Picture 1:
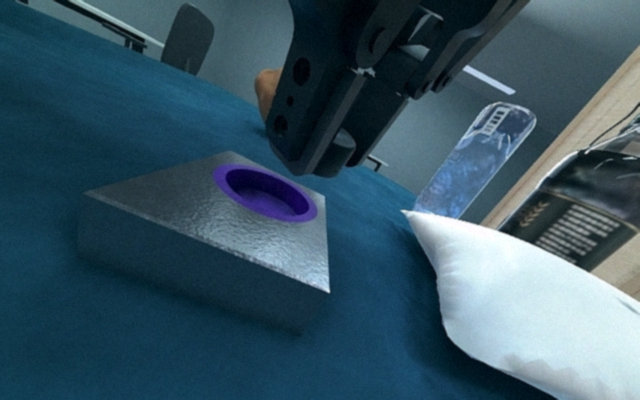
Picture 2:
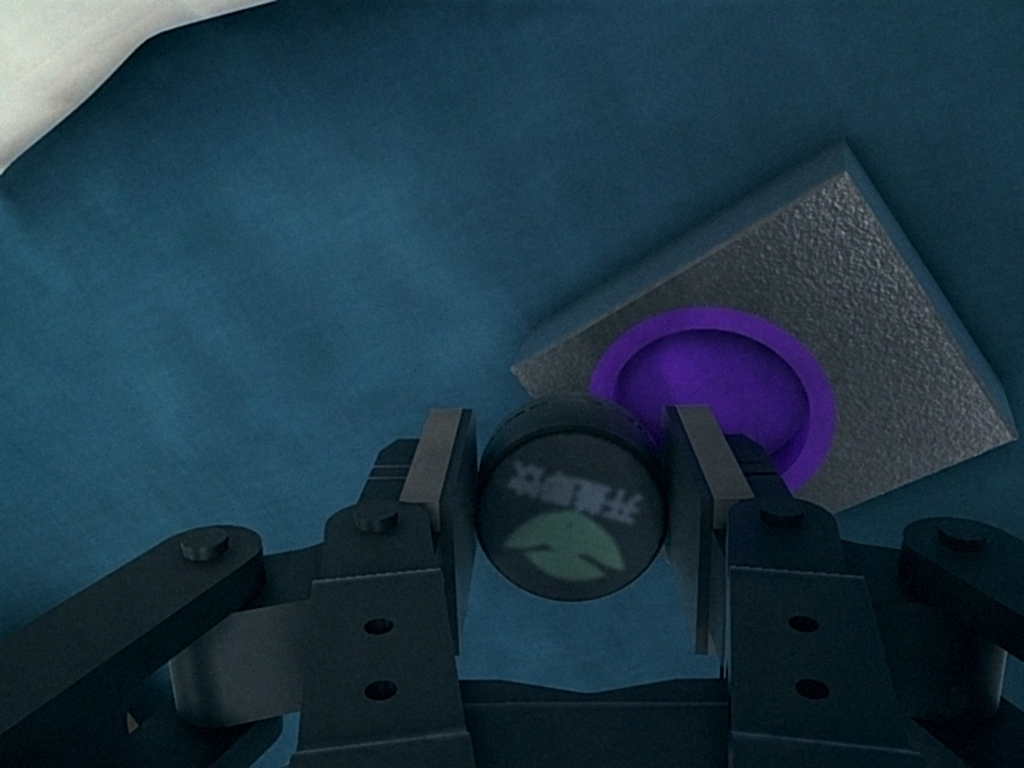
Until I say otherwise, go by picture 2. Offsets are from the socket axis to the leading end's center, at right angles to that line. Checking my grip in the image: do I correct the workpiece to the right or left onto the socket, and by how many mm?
Right, 19.5 mm
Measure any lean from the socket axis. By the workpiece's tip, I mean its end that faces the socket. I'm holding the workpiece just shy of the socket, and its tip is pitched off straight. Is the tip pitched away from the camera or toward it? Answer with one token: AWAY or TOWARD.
AWAY
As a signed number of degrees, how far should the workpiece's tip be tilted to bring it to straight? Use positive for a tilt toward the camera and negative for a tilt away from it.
+14°
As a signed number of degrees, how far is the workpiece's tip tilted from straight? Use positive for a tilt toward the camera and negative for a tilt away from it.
-14°
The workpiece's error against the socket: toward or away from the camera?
Away
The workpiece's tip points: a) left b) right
a
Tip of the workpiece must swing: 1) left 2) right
2
